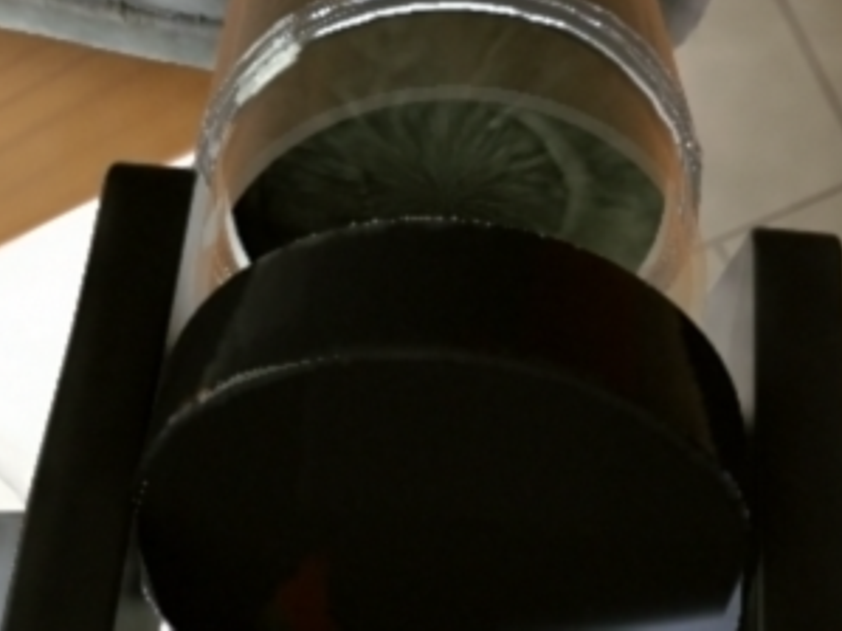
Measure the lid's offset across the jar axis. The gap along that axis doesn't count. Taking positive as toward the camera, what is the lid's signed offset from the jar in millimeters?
-9 mm

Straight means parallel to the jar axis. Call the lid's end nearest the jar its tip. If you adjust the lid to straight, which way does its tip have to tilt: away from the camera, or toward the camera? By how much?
Away from the camera, 3 degrees

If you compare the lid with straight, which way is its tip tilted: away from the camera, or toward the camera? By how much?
Toward the camera, 3 degrees

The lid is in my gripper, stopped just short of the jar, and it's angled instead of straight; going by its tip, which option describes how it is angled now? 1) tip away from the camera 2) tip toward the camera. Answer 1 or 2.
2

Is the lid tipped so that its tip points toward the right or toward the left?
Its tip points toward the right.
